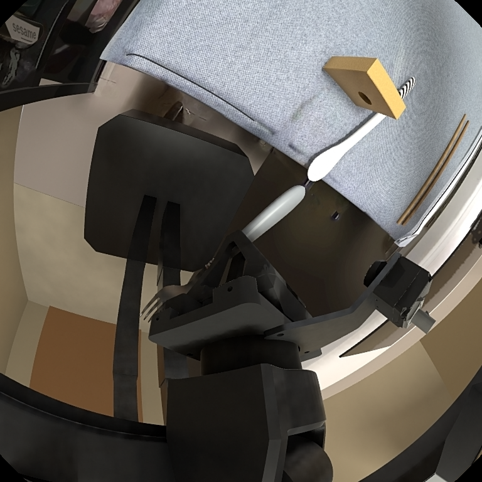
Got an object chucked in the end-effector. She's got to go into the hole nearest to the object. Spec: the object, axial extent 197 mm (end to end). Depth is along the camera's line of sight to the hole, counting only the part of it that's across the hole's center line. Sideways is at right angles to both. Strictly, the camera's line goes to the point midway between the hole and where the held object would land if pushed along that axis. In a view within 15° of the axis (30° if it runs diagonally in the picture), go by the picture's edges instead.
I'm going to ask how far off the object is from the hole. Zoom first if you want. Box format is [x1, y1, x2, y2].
[230, 50, 430, 250]
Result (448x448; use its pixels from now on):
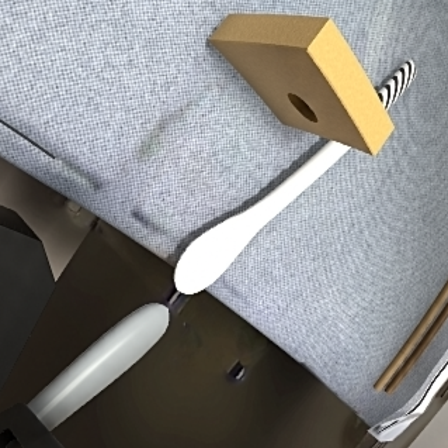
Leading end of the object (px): (167, 308)
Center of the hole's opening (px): (302, 107)
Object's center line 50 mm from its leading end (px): (71, 390)
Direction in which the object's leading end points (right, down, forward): [0.76, -0.65, -0.06]
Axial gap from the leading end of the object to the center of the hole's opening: 100 mm
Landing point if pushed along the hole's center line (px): (311, 116)
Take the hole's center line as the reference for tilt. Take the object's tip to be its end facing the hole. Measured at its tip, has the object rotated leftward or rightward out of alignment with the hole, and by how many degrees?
Rightward, 11°
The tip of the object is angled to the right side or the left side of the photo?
It is angled to the right side.
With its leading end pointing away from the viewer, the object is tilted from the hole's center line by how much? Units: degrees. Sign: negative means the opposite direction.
+23
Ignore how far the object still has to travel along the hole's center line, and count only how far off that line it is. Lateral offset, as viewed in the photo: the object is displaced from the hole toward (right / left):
Right
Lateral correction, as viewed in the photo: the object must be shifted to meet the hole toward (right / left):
Left
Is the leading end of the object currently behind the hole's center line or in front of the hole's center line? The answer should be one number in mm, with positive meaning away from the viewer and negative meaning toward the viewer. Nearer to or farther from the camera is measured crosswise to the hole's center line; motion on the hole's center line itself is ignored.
+2
